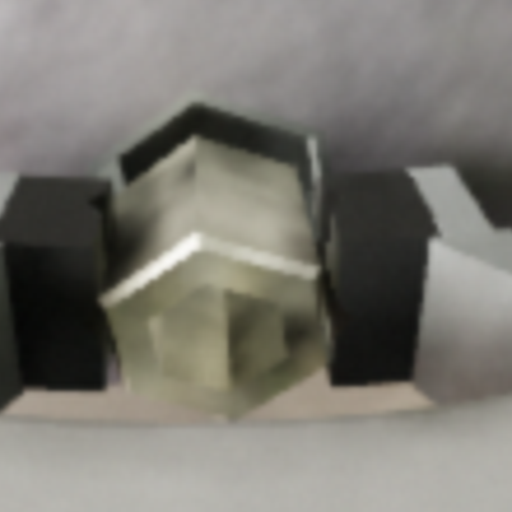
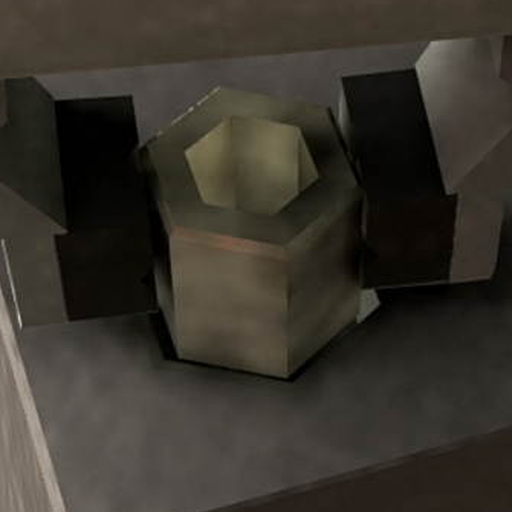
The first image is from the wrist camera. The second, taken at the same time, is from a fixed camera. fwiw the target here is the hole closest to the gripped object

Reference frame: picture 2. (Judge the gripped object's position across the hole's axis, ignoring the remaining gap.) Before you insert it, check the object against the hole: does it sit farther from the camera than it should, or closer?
Closer
